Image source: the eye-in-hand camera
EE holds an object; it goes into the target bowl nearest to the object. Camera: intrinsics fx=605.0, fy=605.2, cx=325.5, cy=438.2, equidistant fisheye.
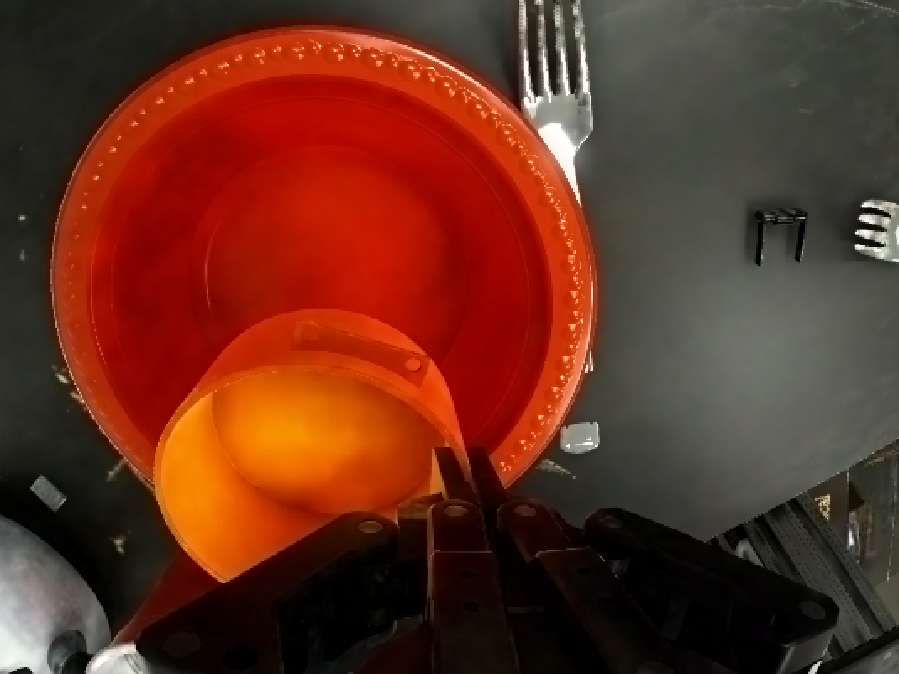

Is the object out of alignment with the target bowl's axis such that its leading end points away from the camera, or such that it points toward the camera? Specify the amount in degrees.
Toward, 4°
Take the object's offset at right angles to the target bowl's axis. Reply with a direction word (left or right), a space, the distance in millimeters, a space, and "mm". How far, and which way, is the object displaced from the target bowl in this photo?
right 18 mm
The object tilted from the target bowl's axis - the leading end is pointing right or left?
Left
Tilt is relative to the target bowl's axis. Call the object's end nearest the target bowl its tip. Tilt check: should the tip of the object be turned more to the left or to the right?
right
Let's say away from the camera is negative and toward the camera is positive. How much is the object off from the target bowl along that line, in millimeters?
-30 mm
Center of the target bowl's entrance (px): (302, 312)
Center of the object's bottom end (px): (328, 421)
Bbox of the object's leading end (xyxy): [211, 309, 448, 511]
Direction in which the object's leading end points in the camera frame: [0.11, -0.57, 0.81]
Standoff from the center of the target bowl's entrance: 5 mm
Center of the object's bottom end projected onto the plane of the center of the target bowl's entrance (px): (330, 412)
